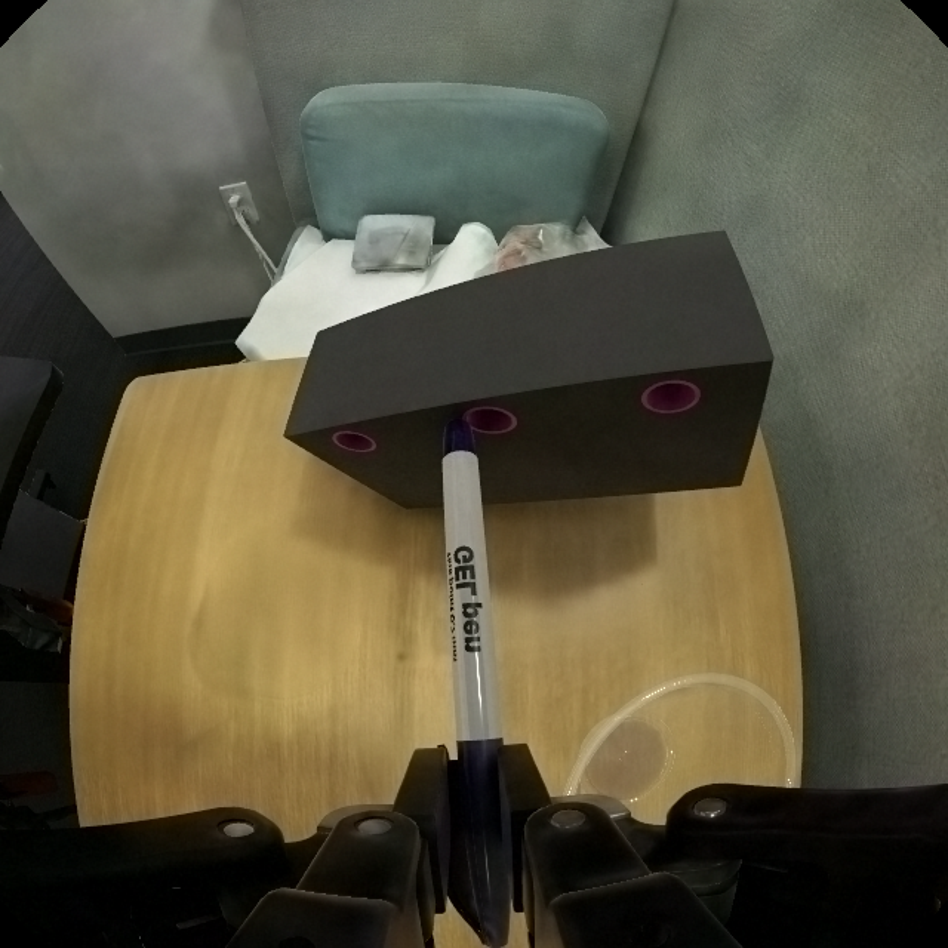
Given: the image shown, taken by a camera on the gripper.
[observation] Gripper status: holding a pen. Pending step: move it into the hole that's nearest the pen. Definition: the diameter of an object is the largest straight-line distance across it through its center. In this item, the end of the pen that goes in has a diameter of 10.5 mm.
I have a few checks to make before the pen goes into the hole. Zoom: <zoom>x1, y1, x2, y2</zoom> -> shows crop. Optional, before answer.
<zoom>380, 360, 580, 560</zoom>
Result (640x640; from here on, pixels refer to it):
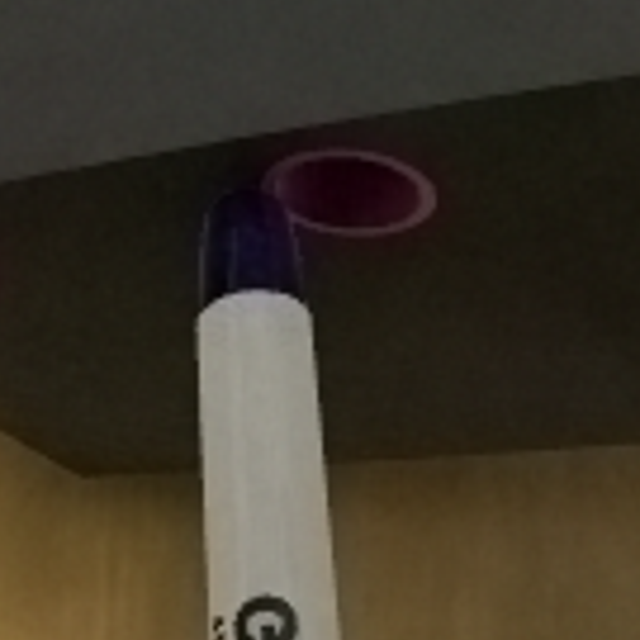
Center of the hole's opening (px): x=348, y=194
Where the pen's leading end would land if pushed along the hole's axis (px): x=248, y=185
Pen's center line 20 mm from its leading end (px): x=256, y=375
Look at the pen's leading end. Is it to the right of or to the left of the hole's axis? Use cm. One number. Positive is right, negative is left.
-0.98
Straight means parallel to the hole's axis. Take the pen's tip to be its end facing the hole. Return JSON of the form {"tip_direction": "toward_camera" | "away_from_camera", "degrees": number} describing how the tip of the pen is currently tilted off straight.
{"tip_direction": "away_from_camera", "degrees": 11}
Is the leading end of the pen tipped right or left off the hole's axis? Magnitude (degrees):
9° left
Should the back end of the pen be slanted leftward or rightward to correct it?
It should be slanted leftward.
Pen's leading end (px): x=246, y=202
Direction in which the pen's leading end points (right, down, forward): [-0.07, -0.84, 0.54]
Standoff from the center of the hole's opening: 0.18 cm
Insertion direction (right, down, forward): [0.10, -0.92, 0.37]
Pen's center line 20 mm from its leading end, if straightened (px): x=222, y=393
